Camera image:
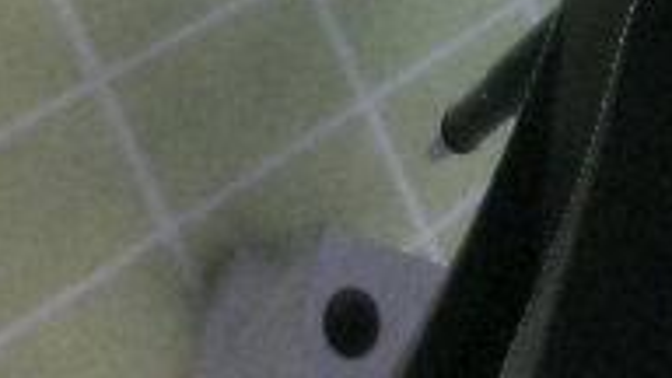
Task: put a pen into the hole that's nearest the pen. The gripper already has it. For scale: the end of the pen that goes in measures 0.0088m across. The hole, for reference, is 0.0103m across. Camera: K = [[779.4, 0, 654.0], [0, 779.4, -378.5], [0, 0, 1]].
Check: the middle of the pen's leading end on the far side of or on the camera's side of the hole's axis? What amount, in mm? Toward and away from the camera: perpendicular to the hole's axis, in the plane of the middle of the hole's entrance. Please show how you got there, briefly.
Leading end at x=433, y=153, hole at x=352, y=322
Gap along the axis ≈ 19.6 mm
Pushed straight in, it lands at x=379, y=222
Its miss has a component of 87.4 px away from the camera
Scale that way ≈ 5.25 px/mm
Offset = 87.4 / 5.25 = 16.6 mm
Answer: Far side, 16.6 mm
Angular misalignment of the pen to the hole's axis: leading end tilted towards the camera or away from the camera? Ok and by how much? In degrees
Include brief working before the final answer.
If it were straight, the pen would be seen about 47° from end-on
It's seen about 24° from end-on
Its tail end leans 47 - 24 = 23° towards the camera, so its leading end points away from the camera
Answer: Away, 23°
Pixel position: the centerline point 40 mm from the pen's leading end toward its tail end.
x=517, y=79
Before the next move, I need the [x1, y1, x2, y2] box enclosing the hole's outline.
[324, 289, 378, 357]
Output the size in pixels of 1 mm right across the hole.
5.9
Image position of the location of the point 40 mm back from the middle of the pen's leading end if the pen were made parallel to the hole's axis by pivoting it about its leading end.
x=549, y=4
